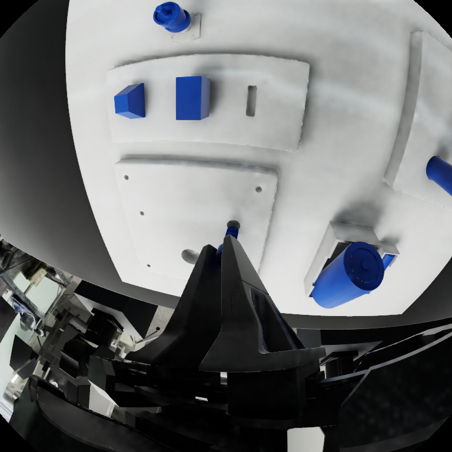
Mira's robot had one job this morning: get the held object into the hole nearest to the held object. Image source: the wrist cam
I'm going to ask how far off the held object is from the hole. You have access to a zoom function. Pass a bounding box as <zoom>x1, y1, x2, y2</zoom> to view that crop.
<zoom>170, 200, 270, 300</zoom>
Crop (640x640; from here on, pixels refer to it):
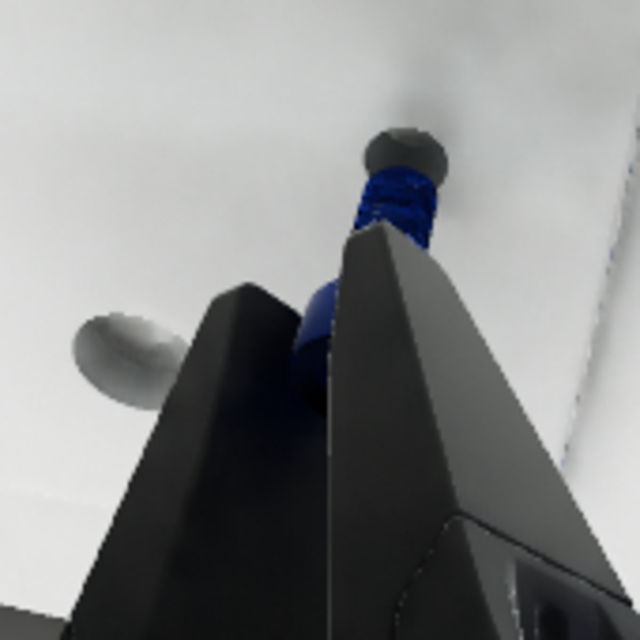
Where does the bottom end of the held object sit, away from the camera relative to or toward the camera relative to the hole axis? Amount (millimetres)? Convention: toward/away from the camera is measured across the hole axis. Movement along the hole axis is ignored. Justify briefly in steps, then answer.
Leading end at (401,193), hole at (405,163)
Gap along the axis ≈ 0.5 mm
Pushed straight in, it lands at (401,191)
Its miss has a component of 27.9 px away from the camera
Scale that way ≈ 7.44 px/mm
Offset = 27.9 / 7.44 = 3.7 mm
=> away, 3.7 mm
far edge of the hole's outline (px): (398,195)
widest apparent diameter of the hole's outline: 84 px
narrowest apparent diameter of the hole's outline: 67 px
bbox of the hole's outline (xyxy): [364, 128, 447, 196]
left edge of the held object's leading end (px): (364,185)
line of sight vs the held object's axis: 39°
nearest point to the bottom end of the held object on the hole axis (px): (405,166)
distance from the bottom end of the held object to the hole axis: 3.8 mm
